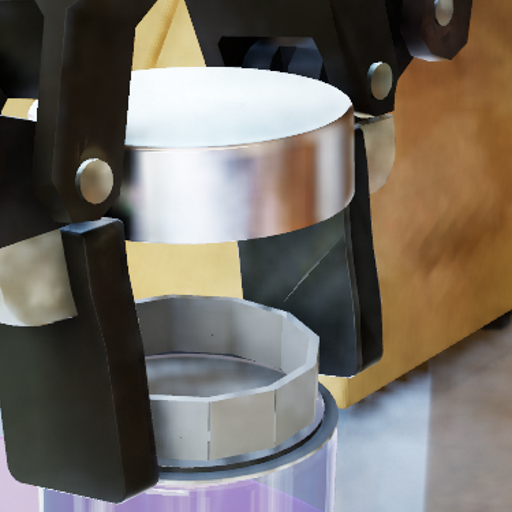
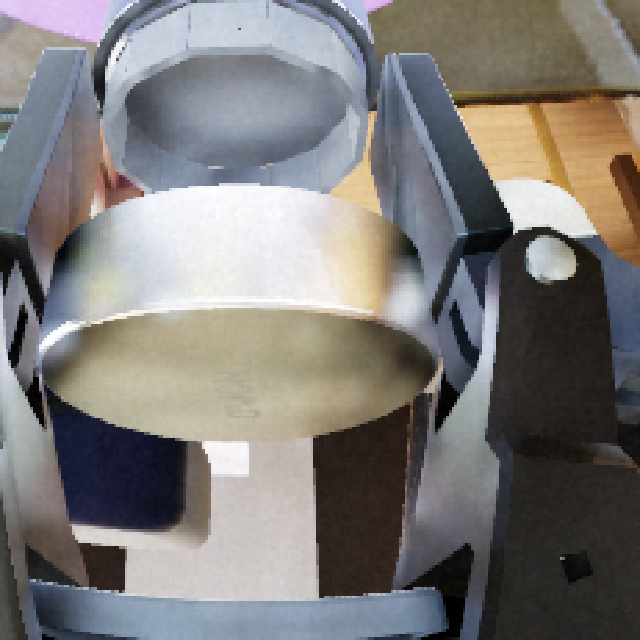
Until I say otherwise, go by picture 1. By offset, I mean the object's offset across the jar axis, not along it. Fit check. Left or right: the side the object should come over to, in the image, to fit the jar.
Left

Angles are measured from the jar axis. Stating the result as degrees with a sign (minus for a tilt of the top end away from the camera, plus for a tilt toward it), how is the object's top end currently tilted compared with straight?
-2°

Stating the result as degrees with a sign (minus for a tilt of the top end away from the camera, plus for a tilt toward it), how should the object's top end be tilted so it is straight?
+2°

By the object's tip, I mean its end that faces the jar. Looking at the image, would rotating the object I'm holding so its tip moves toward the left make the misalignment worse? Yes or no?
No
